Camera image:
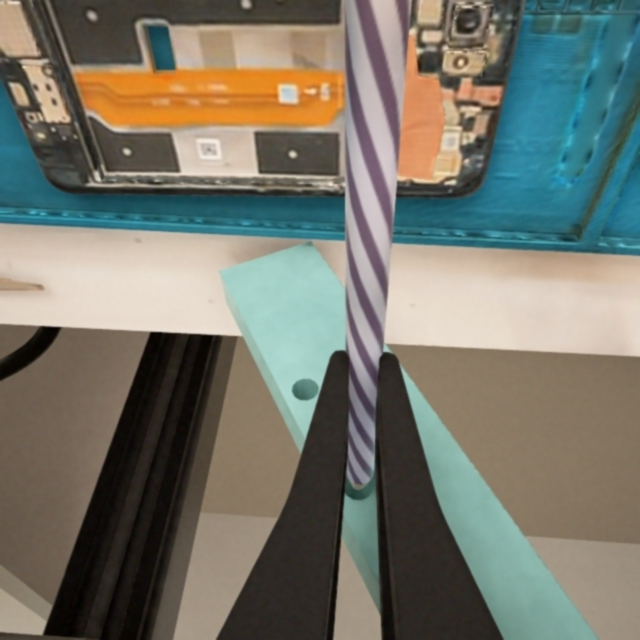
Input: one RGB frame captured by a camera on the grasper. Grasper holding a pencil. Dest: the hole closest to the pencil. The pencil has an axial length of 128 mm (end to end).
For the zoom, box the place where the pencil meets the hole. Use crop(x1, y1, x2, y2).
crop(300, 430, 400, 530)
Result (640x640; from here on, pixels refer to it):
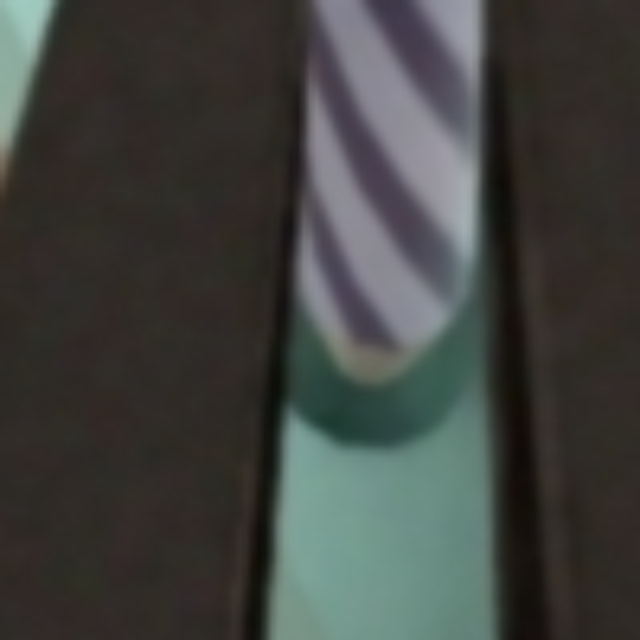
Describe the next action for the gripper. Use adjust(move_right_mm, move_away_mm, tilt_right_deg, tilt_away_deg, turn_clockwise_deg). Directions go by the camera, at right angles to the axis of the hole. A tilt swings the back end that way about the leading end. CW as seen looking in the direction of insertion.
adjust(0.0, 1.9, 0, 1, 0)
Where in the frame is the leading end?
(372, 354)
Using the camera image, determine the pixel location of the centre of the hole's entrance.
(371, 354)
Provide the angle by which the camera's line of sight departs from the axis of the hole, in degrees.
25°
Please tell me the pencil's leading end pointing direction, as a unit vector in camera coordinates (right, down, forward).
[0.04, 0.66, 0.75]
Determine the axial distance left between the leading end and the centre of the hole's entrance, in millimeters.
4.0 mm
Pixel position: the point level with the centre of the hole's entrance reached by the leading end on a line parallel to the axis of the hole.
(370, 393)
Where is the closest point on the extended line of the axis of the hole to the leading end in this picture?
(373, 314)
